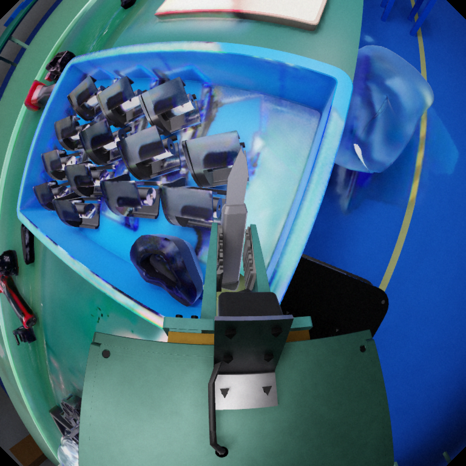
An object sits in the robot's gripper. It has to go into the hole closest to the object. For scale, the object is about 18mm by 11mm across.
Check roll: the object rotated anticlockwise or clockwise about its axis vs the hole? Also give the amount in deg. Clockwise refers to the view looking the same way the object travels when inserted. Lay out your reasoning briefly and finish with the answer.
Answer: Across its leading end, its midline runs from [219, 282] to [236, 279]
Matched to the hole, that would run from [219, 278] to [236, 283]
So it's rolled about 32° anticlockwise
Final answer: anticlockwise, 32°

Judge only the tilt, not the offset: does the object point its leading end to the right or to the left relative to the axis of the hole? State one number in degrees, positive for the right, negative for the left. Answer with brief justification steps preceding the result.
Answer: Leading end at [228, 281]
50 mm back along its center line: [232, 235]
If it were straight, that would be at [232, 236]
The difference has a component of 0.0 px to the right
At about 1.32 px/mm, that's 0.0 / 1.32 = 0.0 mm
Its rear end leans asin(0.0 / 50) = 0° that way
Final answer: 0

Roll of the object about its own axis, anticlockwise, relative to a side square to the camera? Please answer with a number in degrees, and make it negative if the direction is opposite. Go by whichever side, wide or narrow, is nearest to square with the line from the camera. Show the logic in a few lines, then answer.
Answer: Across its leading end, its midline runs from [219, 282] to [236, 279]
Square to the camera, that would run from [219, 280] to [236, 281]
So it's rolled about 20° anticlockwise
Final answer: 20

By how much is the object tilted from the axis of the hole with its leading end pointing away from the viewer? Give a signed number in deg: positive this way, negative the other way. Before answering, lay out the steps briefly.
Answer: Leading end at [228, 281]
50 mm back along its center line: [232, 235]
If it were straight, that would be at [232, 236]
The difference has a component of 1.8 px away from the viewer
At about 0.78 px/mm, that's 1.8 / 0.78 = 2.3 mm
Its rear end leans asin(2.3 / 50) = 3° that way, so its leading end points toward the viewer
Final answer: -3

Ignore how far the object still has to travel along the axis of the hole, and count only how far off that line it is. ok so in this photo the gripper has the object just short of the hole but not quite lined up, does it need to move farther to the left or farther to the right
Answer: farther to the left
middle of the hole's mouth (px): [226, 282]
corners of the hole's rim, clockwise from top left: [217, 274], [239, 279], [235, 291], [212, 285]
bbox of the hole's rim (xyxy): [212, 274, 239, 291]
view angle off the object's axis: 44°
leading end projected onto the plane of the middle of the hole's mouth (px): [227, 283]
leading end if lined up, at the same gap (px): [226, 280]
